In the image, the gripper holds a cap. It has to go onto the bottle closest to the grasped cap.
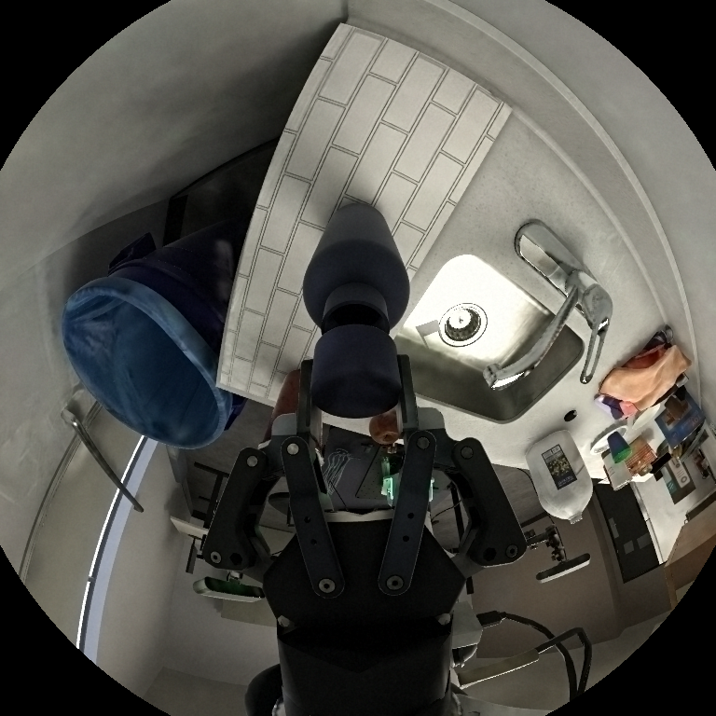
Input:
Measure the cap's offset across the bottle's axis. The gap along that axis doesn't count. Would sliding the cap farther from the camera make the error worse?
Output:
Yes
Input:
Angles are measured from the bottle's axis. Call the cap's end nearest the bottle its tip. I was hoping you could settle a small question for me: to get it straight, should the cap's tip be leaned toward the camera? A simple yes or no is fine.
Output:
No
